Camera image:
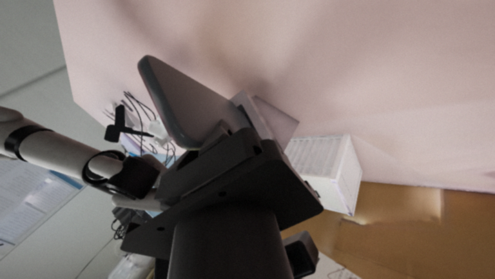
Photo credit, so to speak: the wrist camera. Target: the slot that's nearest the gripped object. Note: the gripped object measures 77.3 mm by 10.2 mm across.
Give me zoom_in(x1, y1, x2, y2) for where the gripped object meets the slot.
zoom_in(100, 20, 280, 200)
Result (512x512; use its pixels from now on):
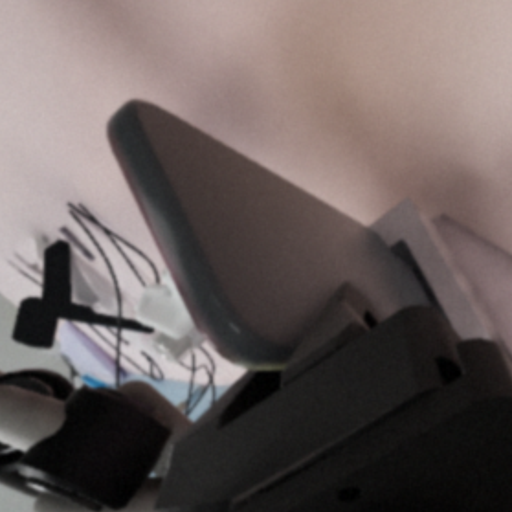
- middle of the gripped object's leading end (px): (408, 296)
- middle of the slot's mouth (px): (424, 297)
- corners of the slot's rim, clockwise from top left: (386, 249), (403, 237), (467, 352), (448, 364)
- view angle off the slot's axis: 27.9 degrees
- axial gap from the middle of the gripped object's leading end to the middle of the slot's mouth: 6 mm
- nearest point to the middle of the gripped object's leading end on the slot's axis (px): (420, 294)
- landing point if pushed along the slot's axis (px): (413, 299)
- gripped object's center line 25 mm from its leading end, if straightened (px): (387, 283)
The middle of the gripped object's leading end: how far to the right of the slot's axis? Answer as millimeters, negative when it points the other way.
-7
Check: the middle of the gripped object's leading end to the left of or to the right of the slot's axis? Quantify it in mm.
7 mm left
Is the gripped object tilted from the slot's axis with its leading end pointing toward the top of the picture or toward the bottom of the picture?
up
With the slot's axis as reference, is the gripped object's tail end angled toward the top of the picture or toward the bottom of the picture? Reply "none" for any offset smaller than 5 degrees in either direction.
down
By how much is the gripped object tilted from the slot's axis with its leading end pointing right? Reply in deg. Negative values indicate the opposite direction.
-4.5
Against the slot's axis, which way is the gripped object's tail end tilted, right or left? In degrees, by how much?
4.5 degrees right
